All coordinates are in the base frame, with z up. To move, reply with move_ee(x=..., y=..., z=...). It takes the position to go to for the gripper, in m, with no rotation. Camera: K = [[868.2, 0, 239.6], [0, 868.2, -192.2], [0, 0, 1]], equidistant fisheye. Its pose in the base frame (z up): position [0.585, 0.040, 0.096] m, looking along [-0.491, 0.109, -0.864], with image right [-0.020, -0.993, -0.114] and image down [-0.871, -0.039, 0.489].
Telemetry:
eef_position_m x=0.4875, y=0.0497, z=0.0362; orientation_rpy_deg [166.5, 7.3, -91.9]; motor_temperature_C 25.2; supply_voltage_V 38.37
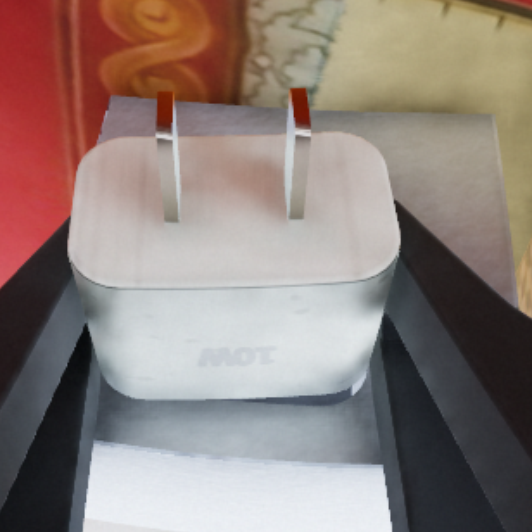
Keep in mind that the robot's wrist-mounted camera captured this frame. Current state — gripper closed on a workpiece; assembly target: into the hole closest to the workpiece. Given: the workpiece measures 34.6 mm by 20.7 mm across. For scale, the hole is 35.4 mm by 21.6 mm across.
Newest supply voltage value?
38.37 V
